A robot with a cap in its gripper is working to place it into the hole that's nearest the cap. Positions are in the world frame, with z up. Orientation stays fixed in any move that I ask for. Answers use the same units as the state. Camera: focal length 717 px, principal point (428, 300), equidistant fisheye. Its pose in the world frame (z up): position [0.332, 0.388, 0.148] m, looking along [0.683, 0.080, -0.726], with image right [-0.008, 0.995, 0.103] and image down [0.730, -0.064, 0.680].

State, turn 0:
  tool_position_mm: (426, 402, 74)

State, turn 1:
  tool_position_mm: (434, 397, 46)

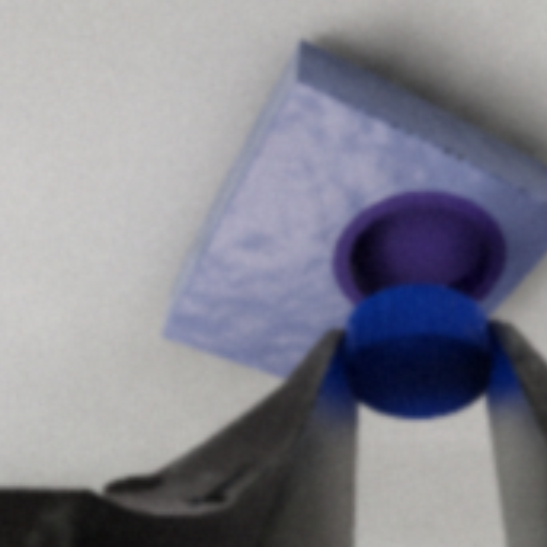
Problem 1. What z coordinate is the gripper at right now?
46 mm
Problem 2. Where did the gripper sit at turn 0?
(426, 402, 74)
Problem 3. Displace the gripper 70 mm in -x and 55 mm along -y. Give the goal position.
(364, 342, 46)
